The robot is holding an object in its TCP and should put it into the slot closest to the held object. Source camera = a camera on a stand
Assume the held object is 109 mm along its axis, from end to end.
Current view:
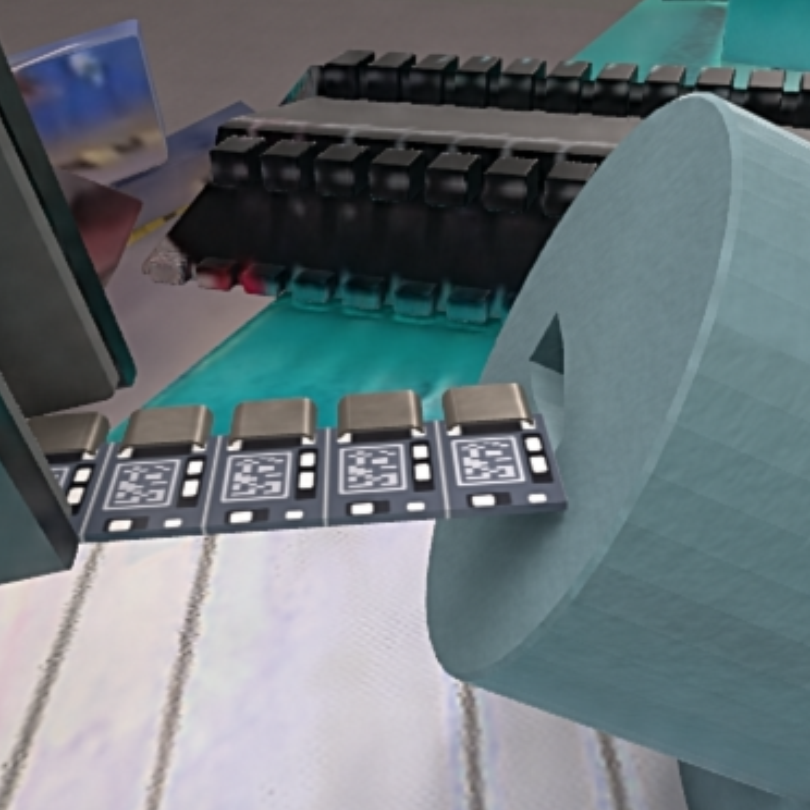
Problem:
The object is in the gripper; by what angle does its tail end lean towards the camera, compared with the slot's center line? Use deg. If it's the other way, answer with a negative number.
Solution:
-7
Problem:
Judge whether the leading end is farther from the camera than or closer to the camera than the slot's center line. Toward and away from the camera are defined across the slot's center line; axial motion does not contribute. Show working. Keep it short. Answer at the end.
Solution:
Leading end at (551, 445), slot at (550, 385)
Gap along the axis ≈ 1.1 mm
Pushed straight in, it lands at (560, 449)
Its miss has a component of 35.2 px closer to the camera
Scale that way ≈ 2.98 px/mm
Offset = 35.2 / 2.98 = 11.8 mm
Answer: Closer
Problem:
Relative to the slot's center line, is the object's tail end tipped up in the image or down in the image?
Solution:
Down
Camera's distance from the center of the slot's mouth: 11.4 cm
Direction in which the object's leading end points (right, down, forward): [1.00, -0.08, 0.01]
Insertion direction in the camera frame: [0.91, 0.36, 0.18]
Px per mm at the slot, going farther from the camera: 2.7
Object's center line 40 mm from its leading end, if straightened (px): (156, 283)
